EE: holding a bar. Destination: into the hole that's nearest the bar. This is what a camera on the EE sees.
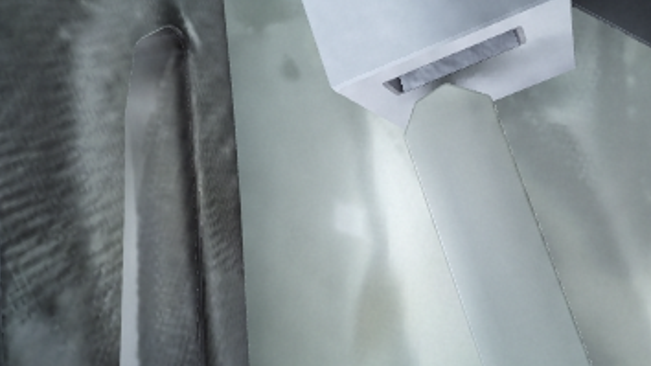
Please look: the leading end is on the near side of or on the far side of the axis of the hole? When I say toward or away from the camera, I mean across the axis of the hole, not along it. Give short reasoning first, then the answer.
Leading end at (435, 89), hole at (455, 62)
Gap along the axis ≈ 1.7 mm
Pushed straight in, it lands at (432, 79)
Its miss has a component of 7.4 px to the far side
Scale that way ≈ 2.04 px/mm
Offset = 7.4 / 2.04 = 3.6 mm
So: Far side
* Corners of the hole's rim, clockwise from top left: (386, 82), (516, 27), (522, 43), (401, 93)
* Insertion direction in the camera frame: [-0.33, -0.94, 0.12]
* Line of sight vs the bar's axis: 72 degrees
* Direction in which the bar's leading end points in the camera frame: [-0.32, -0.93, 0.15]
